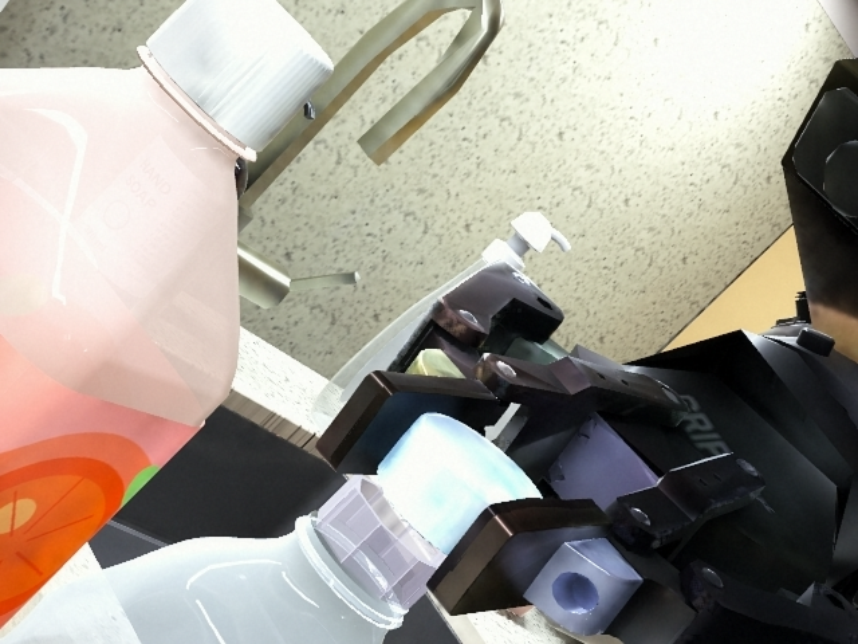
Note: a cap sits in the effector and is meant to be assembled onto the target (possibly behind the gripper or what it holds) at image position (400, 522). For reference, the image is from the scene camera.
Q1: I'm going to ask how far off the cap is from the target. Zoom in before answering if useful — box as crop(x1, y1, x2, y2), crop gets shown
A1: crop(280, 364, 560, 644)
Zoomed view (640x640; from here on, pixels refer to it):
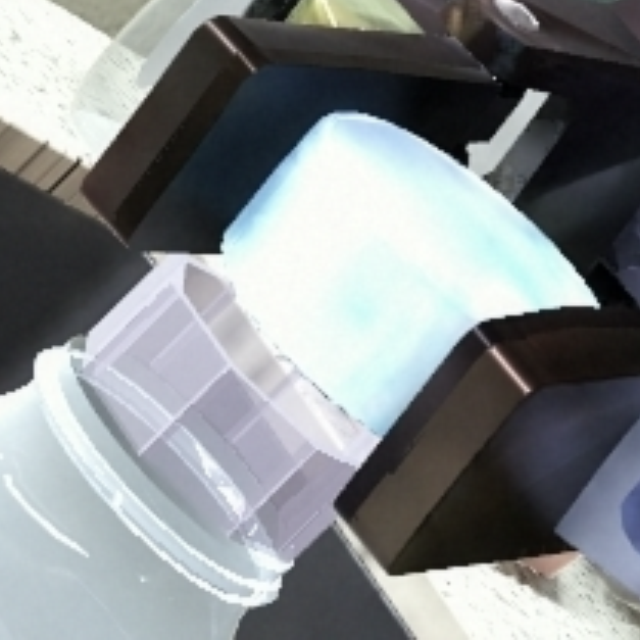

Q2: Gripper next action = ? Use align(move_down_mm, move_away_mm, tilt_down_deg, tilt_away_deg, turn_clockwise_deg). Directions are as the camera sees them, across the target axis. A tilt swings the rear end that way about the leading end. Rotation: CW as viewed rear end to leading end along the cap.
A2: align(-5.1, 3.8, 6, 7, 0)

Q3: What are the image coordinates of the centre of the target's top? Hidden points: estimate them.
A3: (275, 361)

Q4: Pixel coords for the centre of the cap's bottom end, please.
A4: (368, 353)

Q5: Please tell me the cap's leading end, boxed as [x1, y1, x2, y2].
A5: [218, 225, 516, 486]

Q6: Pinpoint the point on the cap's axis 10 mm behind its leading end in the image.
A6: (440, 268)

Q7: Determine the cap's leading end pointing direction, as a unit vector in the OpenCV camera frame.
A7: [-0.61, 0.76, 0.24]

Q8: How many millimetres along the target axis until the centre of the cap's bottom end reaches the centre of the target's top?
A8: 7 mm

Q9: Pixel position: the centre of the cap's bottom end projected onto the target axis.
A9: (334, 304)

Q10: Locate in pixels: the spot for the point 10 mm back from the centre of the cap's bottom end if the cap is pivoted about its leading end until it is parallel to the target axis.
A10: (451, 274)

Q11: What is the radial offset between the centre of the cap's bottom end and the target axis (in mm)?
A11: 6 mm

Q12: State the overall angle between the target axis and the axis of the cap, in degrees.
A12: 9°
